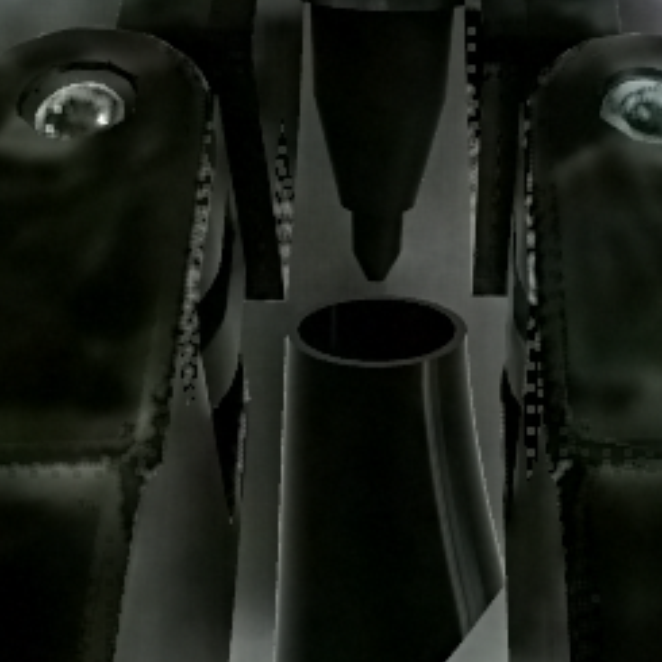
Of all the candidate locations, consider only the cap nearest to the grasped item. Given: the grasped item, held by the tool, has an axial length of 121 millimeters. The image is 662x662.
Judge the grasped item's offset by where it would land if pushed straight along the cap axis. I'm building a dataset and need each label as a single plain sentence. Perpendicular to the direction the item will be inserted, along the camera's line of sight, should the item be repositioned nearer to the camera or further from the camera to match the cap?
It should be repositioned further from the camera.
